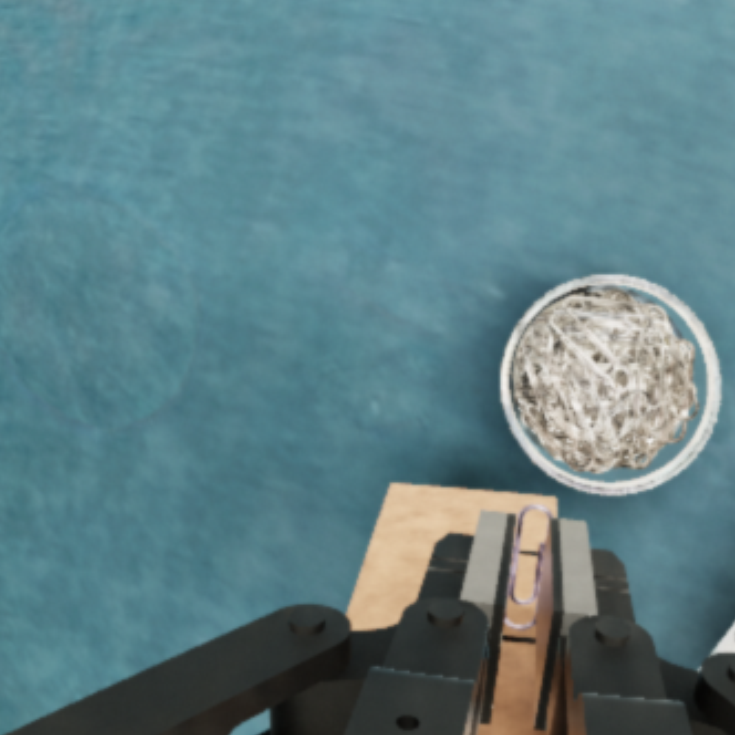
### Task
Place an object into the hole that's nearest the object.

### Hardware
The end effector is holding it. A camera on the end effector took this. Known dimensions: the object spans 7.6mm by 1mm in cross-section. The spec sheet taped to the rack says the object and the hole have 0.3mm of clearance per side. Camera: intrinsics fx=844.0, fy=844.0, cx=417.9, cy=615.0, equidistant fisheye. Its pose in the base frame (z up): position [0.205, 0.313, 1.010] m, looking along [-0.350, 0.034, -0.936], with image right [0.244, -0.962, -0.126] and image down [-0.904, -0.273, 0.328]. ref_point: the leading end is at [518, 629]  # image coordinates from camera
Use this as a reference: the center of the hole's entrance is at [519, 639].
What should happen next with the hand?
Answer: It's lined up and straight, so slide it straight in.
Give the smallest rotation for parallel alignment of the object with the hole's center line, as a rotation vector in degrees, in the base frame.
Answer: [0, 1, 1]
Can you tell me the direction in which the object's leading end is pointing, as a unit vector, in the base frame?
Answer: [-0.94, -0.16, -0.30]
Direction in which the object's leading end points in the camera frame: [-0.04, 0.80, 0.60]
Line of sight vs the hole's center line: 52.4°
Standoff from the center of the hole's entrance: 2.5 mm
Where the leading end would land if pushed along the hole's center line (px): [517, 639]
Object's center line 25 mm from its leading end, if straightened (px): [530, 521]
